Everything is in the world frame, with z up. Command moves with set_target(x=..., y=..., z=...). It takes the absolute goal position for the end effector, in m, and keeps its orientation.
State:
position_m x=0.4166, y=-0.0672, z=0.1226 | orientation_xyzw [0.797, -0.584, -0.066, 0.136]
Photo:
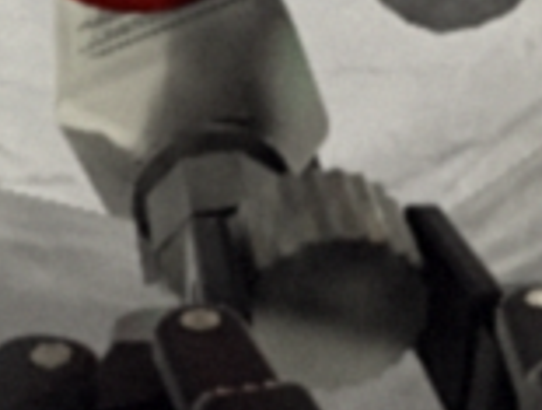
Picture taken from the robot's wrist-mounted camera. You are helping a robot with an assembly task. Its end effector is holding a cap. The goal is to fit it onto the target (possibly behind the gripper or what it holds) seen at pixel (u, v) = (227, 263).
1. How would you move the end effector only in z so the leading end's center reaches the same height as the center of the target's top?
set_target(x=0.4166, y=-0.0672, z=0.1142)

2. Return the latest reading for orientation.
[0.797, -0.584, -0.066, 0.136]
